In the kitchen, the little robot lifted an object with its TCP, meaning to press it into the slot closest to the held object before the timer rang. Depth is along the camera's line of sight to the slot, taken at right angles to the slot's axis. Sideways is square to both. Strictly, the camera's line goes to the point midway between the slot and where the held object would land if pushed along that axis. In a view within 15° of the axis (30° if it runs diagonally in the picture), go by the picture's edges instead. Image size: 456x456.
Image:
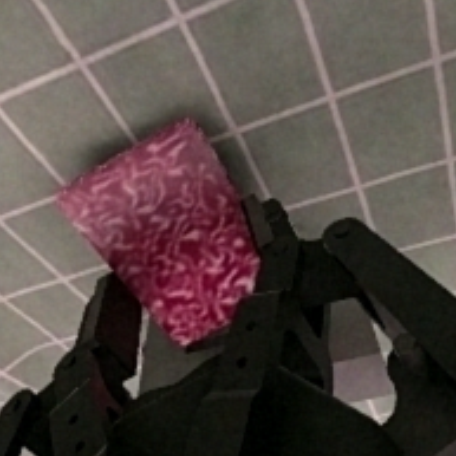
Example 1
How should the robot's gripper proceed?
Swing the object's rear end 13.5 degrees closer to the camera, pivoting on its leading end. Twist it 11.6 degrees clockwise, as seen from its rear end. Move the object 5.8 mm closer to the camera. Then push it straight in.
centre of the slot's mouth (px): (247, 333)
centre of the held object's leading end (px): (236, 315)
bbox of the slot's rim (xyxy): [185, 312, 315, 354]
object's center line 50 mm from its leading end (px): (176, 233)
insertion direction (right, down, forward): [0.36, 0.74, 0.57]
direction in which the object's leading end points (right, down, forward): [0.48, 0.79, 0.38]
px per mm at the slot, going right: 2.3
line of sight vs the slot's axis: 35.1 degrees
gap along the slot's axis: 7.3 mm
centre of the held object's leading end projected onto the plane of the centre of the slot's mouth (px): (242, 324)
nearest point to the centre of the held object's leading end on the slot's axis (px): (241, 325)
